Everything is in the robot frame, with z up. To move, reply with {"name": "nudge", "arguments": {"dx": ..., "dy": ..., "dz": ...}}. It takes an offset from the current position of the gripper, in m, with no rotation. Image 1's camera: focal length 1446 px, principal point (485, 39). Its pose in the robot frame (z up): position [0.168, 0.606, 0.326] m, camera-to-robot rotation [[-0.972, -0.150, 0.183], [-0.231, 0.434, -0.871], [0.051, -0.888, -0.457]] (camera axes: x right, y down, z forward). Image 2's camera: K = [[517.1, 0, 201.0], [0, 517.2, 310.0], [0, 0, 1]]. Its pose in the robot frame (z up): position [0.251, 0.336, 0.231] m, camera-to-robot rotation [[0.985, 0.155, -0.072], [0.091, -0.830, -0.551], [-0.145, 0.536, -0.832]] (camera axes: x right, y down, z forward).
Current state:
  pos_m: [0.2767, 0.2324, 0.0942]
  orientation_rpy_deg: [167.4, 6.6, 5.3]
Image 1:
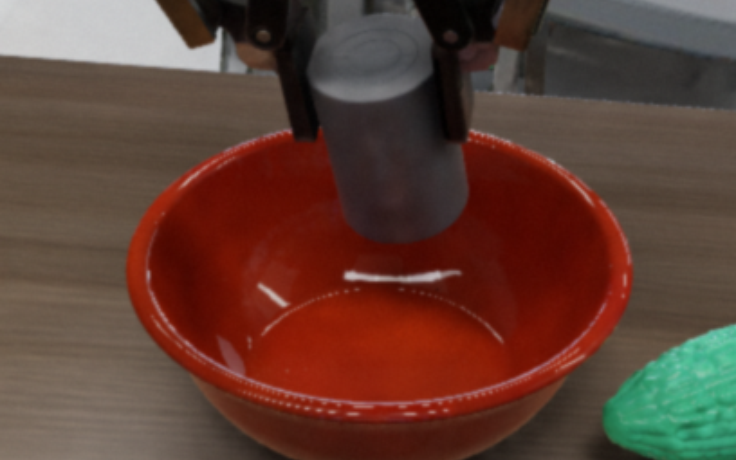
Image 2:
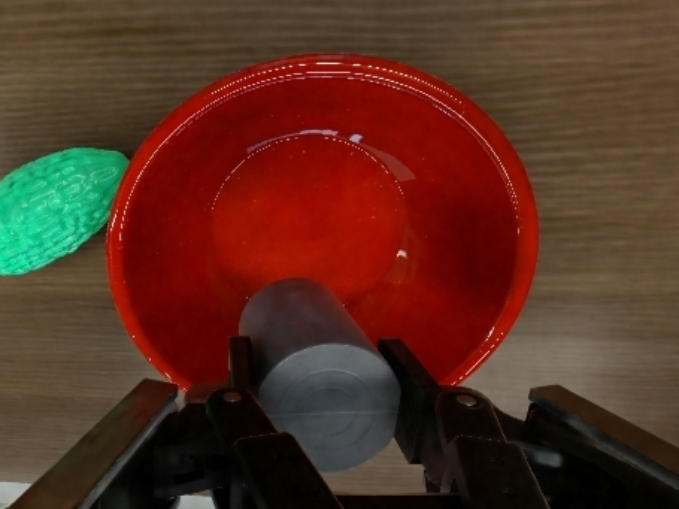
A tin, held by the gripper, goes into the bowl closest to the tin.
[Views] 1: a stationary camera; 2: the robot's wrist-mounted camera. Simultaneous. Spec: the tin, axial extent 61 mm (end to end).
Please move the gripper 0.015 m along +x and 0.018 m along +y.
{"name": "nudge", "arguments": {"dx": 0.0150, "dy": 0.0180, "dz": 0.0000}}

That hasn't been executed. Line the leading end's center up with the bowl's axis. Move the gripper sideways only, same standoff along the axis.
{"name": "nudge", "arguments": {"dx": 0.0023, "dy": 0.0166, "dz": 0.0000}}

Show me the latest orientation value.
[167.4, 6.6, 5.3]
